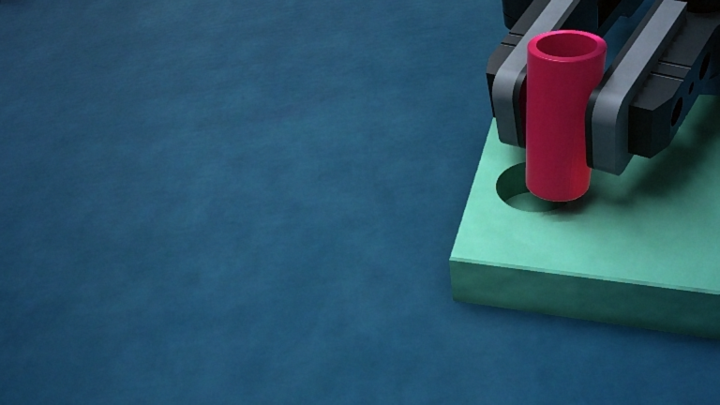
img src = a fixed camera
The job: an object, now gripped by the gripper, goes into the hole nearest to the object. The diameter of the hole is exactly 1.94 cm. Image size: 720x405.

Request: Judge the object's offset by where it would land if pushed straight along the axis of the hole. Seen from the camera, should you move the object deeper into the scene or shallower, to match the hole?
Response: Deeper
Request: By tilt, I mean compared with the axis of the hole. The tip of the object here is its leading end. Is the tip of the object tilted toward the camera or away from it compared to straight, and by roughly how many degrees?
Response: Toward the camera, 6°
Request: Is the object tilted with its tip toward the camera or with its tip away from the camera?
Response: It's tilted 6° with its tip toward the camera.
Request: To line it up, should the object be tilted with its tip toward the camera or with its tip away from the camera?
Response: Tilt it 6° with its tip away from the camera.
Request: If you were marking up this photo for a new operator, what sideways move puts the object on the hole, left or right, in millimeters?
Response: Left, 5 mm
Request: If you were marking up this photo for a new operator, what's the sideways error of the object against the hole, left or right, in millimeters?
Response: Right, 5 mm
